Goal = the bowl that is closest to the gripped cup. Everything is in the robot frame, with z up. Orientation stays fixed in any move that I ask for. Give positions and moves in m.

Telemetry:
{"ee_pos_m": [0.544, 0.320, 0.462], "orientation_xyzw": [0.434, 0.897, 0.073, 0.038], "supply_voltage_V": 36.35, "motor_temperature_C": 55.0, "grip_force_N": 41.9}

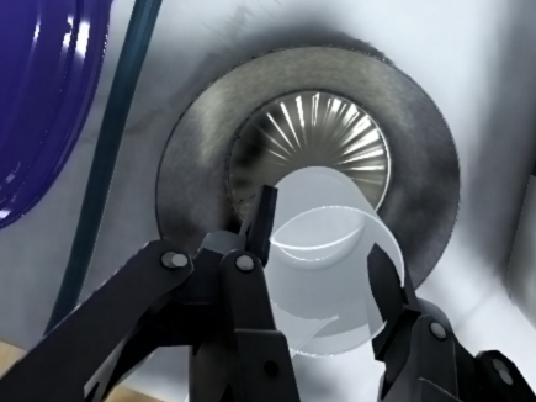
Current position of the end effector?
[0.544, 0.320, 0.462]

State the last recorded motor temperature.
55.0 C
